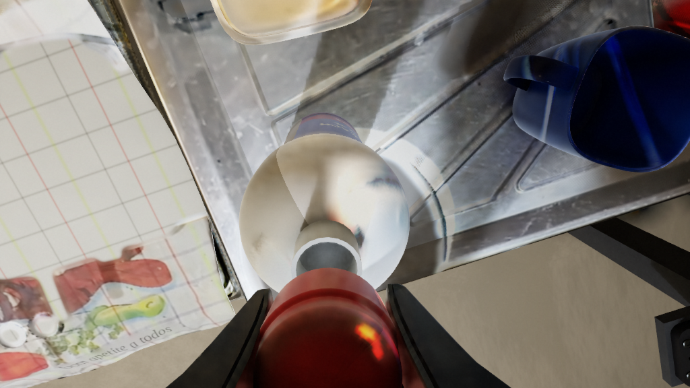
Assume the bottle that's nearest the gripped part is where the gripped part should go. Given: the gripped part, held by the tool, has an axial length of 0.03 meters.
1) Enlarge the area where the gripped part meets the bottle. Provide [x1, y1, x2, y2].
[210, 118, 480, 388]
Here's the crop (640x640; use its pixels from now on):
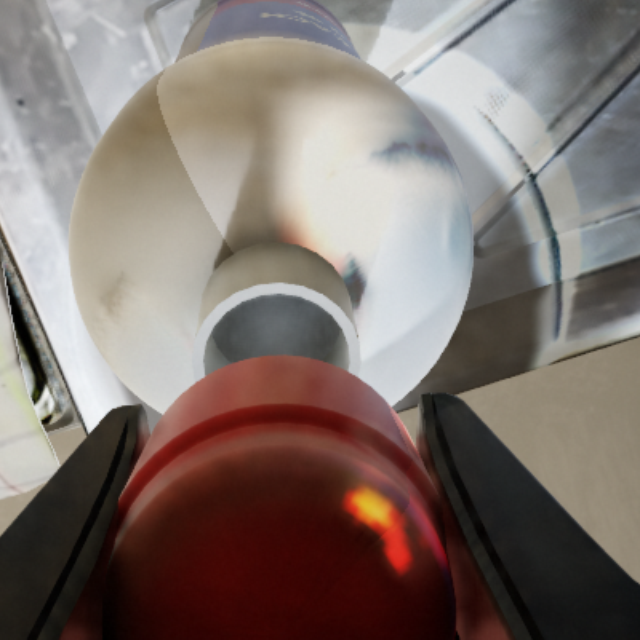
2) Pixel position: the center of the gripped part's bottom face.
(280, 491)
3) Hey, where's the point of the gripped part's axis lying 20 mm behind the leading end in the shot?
(280, 574)
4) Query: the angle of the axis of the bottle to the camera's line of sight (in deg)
26 degrees
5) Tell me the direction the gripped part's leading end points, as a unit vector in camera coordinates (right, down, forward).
[-0.04, -0.01, 1.00]
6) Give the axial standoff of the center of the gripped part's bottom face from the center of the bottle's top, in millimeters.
33 mm
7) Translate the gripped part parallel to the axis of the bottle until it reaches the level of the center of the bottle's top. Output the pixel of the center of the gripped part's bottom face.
(276, 349)
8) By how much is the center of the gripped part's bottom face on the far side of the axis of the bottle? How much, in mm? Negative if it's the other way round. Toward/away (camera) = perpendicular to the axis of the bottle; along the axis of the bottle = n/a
-2
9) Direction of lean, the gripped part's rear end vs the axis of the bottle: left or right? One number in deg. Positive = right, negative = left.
0
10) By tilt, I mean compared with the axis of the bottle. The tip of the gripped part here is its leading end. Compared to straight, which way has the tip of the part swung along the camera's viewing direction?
Away from the camera
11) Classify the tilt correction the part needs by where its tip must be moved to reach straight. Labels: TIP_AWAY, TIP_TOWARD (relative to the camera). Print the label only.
TIP_TOWARD
